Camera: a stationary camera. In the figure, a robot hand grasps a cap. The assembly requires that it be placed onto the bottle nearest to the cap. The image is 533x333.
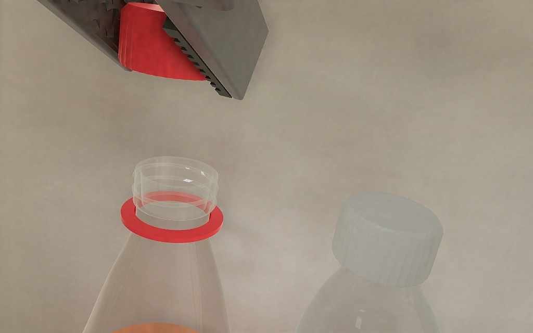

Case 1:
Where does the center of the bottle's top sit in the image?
(177, 171)
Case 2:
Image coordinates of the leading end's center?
(172, 68)
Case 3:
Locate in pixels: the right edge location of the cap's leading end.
(224, 75)
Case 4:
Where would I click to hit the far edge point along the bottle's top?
(178, 156)
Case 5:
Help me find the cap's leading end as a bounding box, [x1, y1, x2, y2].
[118, 57, 224, 81]
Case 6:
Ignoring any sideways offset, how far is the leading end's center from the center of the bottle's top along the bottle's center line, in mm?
30 mm
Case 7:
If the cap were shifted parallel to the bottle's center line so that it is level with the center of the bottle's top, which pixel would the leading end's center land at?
(163, 164)
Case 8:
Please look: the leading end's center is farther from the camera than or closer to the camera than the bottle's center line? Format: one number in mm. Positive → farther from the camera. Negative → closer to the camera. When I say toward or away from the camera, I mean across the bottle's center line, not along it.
4
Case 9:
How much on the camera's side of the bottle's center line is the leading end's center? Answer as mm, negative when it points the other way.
-4
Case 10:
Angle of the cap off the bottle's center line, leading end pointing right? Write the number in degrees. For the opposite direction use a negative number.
0
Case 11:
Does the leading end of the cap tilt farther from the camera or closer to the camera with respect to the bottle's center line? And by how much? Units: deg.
1° closer
